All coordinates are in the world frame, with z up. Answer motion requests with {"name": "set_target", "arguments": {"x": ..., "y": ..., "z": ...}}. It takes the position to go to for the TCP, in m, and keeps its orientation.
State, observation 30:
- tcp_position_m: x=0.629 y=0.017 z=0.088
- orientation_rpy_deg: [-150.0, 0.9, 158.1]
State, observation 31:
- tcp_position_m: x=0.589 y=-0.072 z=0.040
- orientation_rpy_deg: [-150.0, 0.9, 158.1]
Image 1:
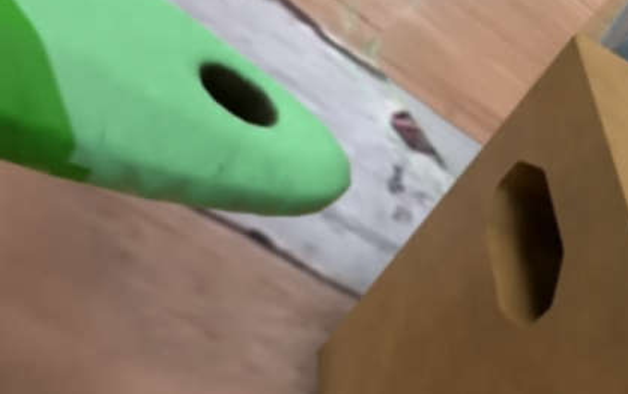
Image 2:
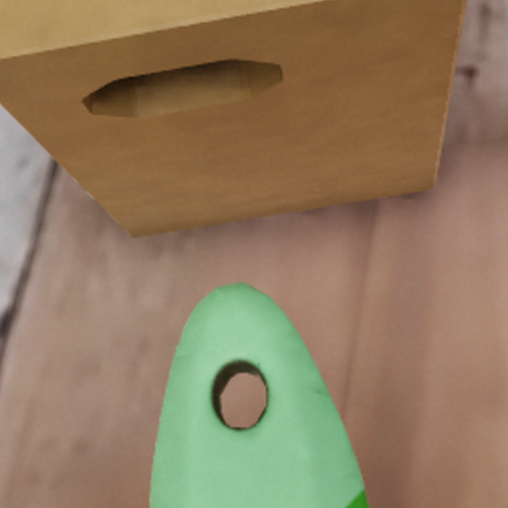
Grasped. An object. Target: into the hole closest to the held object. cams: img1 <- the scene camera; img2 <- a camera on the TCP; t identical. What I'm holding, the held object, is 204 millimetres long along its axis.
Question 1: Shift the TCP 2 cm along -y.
{"name": "set_target", "arguments": {"x": 0.589, "y": -0.092, "z": 0.040}}
